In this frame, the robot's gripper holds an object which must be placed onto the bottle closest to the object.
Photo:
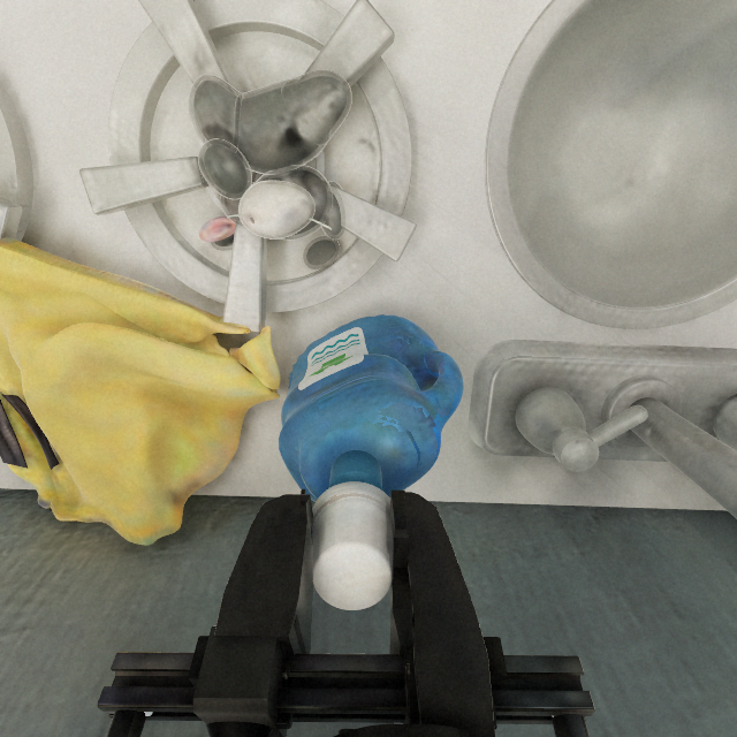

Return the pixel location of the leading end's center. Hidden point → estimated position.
[354, 520]

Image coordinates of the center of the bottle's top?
[355, 495]

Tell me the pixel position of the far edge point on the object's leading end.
[352, 558]

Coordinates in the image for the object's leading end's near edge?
[355, 480]

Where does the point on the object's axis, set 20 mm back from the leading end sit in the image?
[352, 567]

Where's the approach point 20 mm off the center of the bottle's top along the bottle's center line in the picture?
[353, 543]

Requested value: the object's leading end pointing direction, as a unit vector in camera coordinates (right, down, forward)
[-0.01, -0.25, 0.97]

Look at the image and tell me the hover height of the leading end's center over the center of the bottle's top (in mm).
1.5 mm

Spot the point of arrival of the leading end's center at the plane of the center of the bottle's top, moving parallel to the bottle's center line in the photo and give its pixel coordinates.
[354, 517]

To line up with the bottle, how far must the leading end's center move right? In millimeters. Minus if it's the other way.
0.0

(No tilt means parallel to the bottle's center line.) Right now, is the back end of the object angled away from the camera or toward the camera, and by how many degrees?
Toward the camera, 4 degrees

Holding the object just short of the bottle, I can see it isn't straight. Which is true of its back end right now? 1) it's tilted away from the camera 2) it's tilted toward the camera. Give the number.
2

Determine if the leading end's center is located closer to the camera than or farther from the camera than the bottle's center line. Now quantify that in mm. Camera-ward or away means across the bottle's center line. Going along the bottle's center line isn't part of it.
farther, 7.1 mm

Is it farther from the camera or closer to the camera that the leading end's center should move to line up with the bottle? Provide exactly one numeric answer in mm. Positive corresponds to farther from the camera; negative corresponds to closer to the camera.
-7.1

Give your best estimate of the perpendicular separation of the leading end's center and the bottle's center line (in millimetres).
7.1 mm
